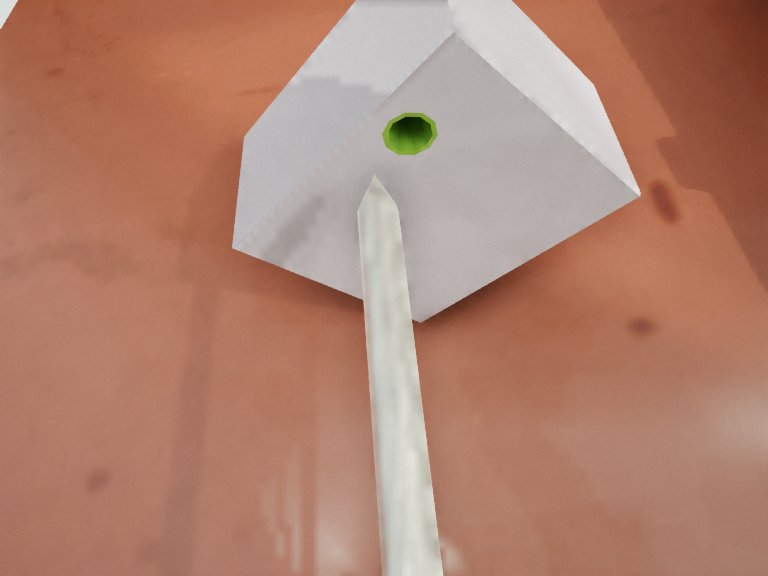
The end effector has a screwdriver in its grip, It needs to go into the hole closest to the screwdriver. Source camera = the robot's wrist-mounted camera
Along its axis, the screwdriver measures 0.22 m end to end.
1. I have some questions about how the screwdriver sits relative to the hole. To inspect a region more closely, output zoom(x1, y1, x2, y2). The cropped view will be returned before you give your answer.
zoom(230, 20, 570, 360)
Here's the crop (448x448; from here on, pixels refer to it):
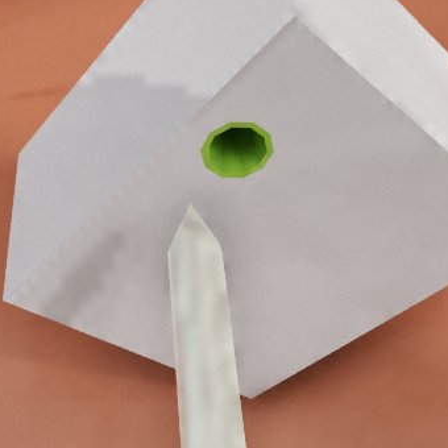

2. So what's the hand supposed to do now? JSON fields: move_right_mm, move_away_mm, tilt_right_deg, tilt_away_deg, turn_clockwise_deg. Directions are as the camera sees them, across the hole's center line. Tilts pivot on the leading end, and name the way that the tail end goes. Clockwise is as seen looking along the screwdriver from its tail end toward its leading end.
{"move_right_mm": 5.0, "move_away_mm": 2.1, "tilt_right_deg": -1, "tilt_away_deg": 0, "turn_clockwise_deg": 0}
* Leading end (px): (190, 203)
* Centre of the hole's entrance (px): (237, 151)
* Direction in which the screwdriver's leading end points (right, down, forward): [-0.08, -0.84, 0.54]
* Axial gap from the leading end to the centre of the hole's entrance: 9 mm
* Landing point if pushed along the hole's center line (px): (185, 140)
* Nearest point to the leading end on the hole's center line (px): (245, 213)
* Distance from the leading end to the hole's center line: 5 mm
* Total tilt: 1°
